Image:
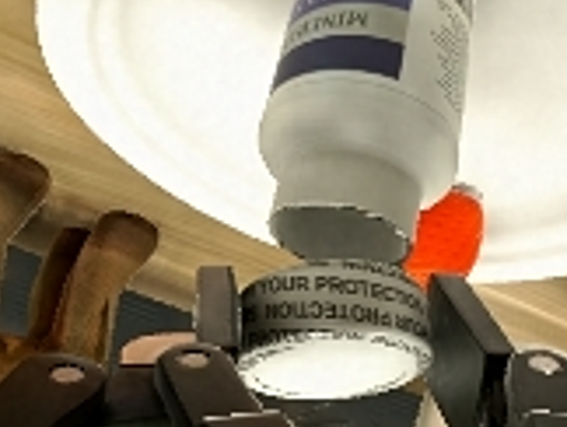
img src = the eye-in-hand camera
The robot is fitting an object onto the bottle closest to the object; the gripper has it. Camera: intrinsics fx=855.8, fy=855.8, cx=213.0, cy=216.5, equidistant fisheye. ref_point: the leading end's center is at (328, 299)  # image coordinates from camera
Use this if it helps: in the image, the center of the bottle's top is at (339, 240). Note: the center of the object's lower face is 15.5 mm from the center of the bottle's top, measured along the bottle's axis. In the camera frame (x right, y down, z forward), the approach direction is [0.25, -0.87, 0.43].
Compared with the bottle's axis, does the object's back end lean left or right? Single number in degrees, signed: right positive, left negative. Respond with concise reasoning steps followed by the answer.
Leading end at (328, 299)
10 mm back along its center line: (331, 345)
If it were straight, that would be at (318, 345)
The difference has a component of 13.0 px right
At about 5.04 px/mm, that's 13.0 / 5.04 = 2.6 mm
Its back end leans asin(2.6 / 10) = 15° that way, so its leading end points left
Final answer: 15

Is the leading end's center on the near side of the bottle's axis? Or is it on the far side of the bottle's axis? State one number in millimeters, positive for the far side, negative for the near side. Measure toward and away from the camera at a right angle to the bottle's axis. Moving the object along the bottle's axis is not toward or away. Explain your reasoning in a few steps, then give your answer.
Leading end at (328, 299), bottle at (339, 240)
Gap along the axis ≈ 15.5 mm
Pushed straight on, it lands at (343, 232)
Its miss has a component of 8.2 px to the near side
Scale that way ≈ 2.07 px/mm
Offset = 8.2 / 2.07 = 4.0 mm
Final answer: -4.0

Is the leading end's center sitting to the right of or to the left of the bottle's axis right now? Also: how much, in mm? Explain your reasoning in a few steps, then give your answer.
Leading end at (328, 299), bottle at (339, 240)
Gap along the axis ≈ 15.5 mm
Pushed straight on, it lands at (343, 232)
Its miss has a component of 2.0 px right
Scale that way ≈ 4.7 px/mm
Offset = 2.0 / 4.7 = 0.4 mm
Final answer: right, 0.4 mm

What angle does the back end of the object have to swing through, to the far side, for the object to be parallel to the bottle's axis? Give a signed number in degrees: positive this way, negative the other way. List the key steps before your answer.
Leading end at (328, 299)
10 mm back along its center line: (331, 345)
If it were straight, that would be at (318, 345)
The difference has a component of 0.9 px to the near side
At about 1.62 px/mm, that's 0.9 / 1.62 = 0.6 mm
Its back end leans asin(0.6 / 10) = 3° that way, so its leading end points to the far side
Final answer: 3
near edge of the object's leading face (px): (336, 255)
